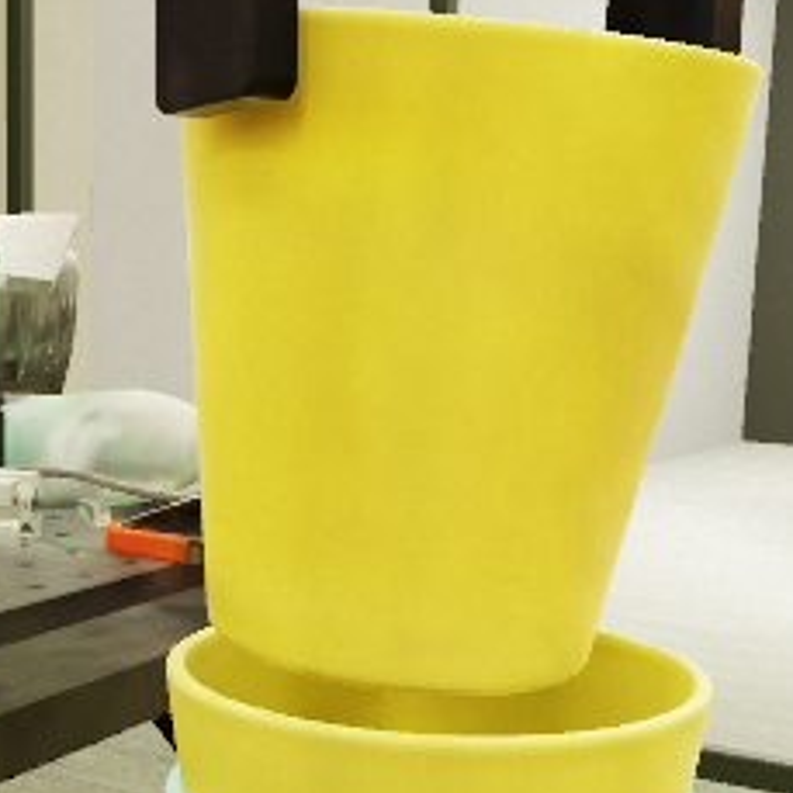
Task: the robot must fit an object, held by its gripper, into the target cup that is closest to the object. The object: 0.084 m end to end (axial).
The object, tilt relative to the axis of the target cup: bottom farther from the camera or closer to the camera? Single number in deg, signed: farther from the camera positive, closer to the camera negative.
2
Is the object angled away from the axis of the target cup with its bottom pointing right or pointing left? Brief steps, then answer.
Bottom at [395, 639]
50 mm back along its center line: [435, 297]
If it were straight, that would be at [410, 295]
The difference has a component of 25.4 px right
At about 7.13 px/mm, that's 25.4 / 7.13 = 3.6 mm
Its rear end leans asin(3.6 / 50) = 4° that way, so its bottom points left
=> Left
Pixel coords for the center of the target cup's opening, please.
[436, 662]
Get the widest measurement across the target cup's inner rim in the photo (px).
510 px
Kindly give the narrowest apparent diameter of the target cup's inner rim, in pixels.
124 px
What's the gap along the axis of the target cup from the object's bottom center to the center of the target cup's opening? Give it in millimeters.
3.0 mm
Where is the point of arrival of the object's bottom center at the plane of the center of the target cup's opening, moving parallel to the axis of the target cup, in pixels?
[394, 659]
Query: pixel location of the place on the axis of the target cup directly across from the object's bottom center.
[437, 643]
